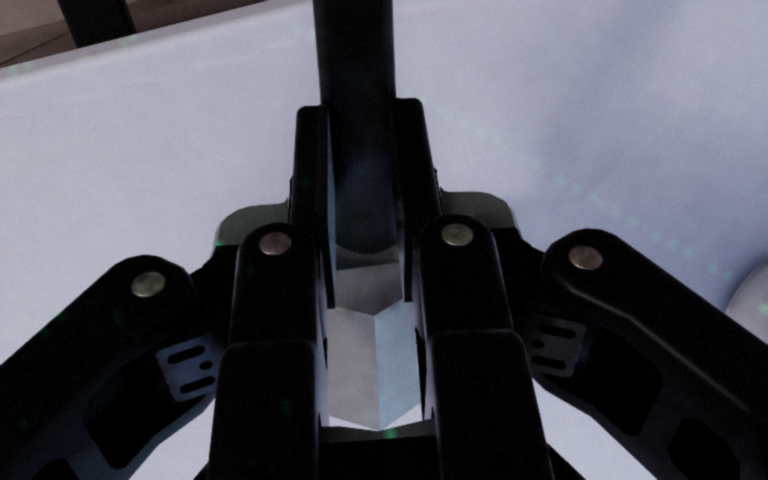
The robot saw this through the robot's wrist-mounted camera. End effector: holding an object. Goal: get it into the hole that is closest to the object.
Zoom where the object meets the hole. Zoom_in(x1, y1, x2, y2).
zoom_in(280, 50, 630, 400)
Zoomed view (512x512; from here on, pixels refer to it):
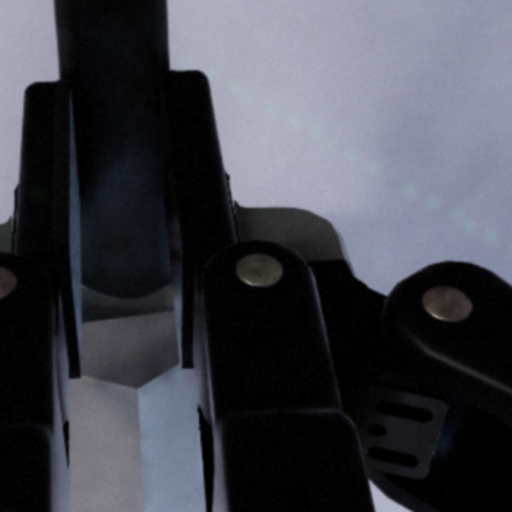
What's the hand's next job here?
Roll the object 11.2° counterclockwise, as seen from its tail end. Then guide it straight in.
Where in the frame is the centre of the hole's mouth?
(118, 300)
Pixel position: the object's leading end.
(127, 296)
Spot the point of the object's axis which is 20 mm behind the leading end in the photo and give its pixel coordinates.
(121, 194)
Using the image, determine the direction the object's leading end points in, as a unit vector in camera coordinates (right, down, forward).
[0.02, 0.78, 0.63]
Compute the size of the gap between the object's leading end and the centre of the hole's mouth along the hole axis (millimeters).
2
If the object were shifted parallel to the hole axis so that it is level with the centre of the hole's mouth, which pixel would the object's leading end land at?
(127, 306)
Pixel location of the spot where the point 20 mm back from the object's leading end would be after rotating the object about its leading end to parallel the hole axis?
(121, 193)
